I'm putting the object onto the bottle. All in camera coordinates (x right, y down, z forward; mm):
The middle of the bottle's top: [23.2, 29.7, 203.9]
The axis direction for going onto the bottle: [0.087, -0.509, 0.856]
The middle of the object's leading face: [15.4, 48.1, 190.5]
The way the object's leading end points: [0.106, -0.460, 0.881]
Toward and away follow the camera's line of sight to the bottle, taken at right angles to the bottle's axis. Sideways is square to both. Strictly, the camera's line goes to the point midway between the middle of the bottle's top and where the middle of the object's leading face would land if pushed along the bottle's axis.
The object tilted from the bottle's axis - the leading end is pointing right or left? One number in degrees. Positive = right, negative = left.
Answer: 0.9
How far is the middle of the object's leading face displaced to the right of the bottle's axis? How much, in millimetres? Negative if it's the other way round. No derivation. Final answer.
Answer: -6.3
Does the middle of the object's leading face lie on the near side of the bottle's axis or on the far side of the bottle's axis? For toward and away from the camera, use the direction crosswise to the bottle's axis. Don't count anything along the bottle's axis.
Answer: far side
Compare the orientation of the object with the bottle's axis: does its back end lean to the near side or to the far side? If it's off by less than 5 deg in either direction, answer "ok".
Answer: ok
